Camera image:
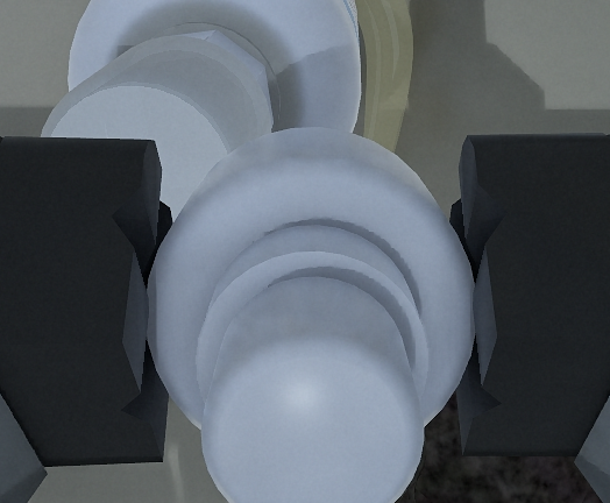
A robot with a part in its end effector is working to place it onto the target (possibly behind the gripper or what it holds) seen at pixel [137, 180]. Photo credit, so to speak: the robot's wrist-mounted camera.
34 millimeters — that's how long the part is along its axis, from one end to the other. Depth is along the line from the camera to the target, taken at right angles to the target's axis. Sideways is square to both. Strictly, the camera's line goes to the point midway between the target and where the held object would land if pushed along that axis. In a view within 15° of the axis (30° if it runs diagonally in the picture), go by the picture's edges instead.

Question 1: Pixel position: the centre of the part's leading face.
(312, 265)
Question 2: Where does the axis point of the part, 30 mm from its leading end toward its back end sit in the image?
(313, 411)
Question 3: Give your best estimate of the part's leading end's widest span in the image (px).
276 px
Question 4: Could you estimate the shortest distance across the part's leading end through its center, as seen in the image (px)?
266 px
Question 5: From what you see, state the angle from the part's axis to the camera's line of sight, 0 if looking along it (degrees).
14 deg
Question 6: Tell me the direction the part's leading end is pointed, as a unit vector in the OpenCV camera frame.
[-0.05, -0.23, 0.97]
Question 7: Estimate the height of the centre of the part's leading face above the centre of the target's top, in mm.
3.6 mm
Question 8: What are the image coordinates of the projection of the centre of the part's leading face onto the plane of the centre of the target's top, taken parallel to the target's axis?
(313, 250)
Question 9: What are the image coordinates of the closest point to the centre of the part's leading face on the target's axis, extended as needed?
(128, 191)
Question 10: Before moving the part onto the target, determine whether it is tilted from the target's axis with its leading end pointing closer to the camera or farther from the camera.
farther
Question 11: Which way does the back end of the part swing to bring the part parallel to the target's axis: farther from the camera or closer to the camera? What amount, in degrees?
farther, 5 deg
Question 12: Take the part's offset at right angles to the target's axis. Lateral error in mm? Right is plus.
15.3 mm
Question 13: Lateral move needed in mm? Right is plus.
-15.3 mm
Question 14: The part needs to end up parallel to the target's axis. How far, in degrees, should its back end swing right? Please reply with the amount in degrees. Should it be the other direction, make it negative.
0
